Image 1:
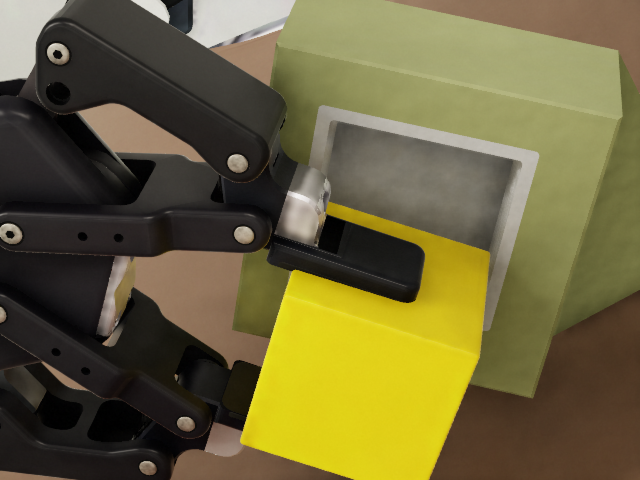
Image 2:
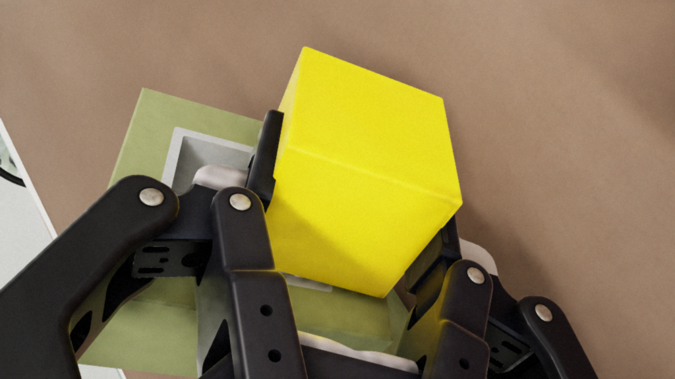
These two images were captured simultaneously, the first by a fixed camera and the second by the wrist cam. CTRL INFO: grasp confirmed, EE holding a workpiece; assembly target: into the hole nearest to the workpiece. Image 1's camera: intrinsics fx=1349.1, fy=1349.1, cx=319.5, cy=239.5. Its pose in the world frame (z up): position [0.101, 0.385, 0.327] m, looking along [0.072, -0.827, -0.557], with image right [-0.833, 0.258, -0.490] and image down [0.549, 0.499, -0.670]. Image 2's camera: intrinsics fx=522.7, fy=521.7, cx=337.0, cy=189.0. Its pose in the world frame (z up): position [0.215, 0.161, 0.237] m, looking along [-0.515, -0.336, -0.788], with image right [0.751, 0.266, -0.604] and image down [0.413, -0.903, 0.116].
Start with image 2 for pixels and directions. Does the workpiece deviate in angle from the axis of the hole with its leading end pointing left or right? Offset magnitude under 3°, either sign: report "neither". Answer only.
neither
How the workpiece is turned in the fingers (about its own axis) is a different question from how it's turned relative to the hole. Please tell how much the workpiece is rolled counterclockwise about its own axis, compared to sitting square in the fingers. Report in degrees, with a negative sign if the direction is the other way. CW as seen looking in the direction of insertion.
1
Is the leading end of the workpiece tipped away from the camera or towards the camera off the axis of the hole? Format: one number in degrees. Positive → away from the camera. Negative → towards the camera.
1
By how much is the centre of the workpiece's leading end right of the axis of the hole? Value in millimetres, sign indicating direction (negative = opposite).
23.6
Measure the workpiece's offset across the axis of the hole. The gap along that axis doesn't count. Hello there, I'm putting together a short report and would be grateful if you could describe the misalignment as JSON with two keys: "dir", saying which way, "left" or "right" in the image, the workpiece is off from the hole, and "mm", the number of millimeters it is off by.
{"dir": "right", "mm": 23.6}
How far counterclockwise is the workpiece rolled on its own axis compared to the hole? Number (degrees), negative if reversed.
-6
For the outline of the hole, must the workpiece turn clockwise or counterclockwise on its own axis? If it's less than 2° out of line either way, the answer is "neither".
counterclockwise
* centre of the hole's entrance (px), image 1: (407, 222)
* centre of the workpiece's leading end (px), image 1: (379, 295)
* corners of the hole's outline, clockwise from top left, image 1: (330, 119), (523, 161), (479, 318), (301, 278)
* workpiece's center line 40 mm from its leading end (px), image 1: (359, 381)
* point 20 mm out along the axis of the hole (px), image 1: (399, 262)
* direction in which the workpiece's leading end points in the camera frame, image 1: [0.16, -0.50, 0.85]
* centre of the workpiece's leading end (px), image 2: (317, 223)
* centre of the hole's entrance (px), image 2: (248, 204)
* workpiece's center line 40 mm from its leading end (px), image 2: (365, 139)
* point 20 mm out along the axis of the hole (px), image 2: (266, 163)
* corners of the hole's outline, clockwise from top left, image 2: (183, 135), (317, 170), (321, 281), (157, 249)
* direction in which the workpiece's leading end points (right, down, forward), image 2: [-0.38, 0.66, 0.65]
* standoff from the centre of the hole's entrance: 1.8 mm
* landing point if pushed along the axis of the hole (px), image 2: (315, 226)
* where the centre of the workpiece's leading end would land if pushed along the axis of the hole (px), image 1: (379, 291)
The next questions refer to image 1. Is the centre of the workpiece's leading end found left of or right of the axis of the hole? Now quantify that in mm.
left, 3.4 mm
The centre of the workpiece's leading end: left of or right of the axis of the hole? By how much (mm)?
left, 3.4 mm
